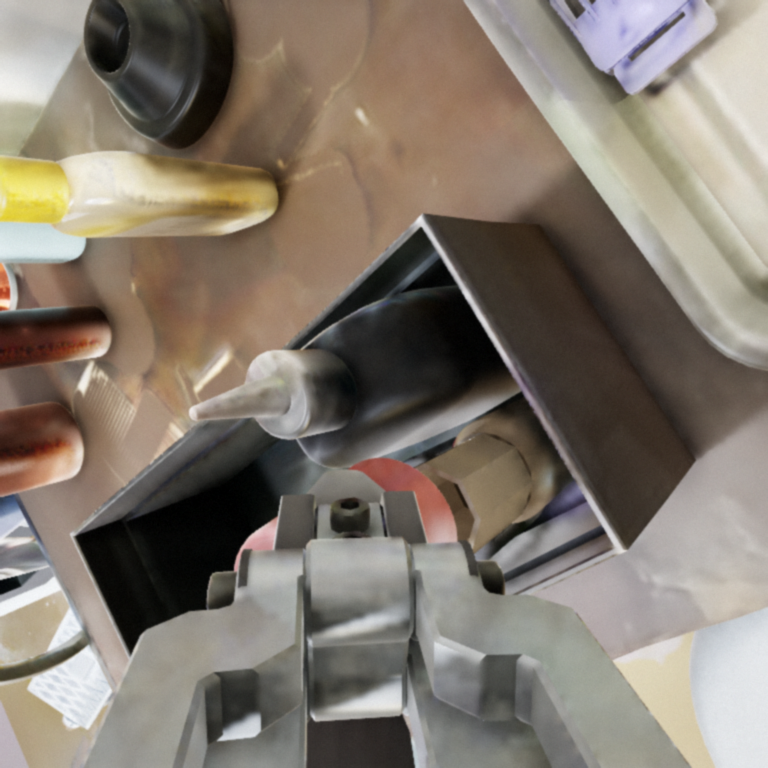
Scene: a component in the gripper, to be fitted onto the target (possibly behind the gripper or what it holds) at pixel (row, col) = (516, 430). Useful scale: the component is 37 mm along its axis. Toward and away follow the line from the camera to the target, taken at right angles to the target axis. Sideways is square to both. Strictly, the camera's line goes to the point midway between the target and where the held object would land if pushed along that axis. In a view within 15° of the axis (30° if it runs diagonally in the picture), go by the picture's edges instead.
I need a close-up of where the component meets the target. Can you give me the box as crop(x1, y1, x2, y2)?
crop(270, 360, 510, 600)
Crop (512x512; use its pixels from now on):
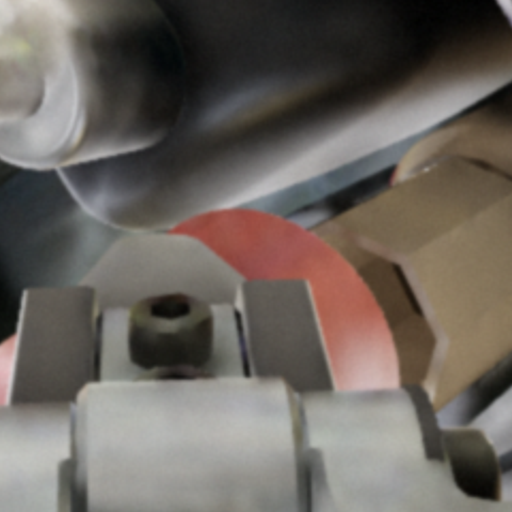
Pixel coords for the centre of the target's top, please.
[342, 333]
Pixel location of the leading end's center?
[264, 348]
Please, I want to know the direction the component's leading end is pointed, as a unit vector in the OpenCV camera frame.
[0.50, -0.23, 0.84]
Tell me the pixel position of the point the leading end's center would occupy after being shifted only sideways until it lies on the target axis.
[265, 384]
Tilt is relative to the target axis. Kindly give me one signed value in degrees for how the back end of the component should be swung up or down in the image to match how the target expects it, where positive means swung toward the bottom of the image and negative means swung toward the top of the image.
-5°
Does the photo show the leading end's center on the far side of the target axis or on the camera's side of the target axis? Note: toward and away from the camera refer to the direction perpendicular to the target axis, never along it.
Camera's side
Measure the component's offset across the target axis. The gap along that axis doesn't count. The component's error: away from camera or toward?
Toward the camera.
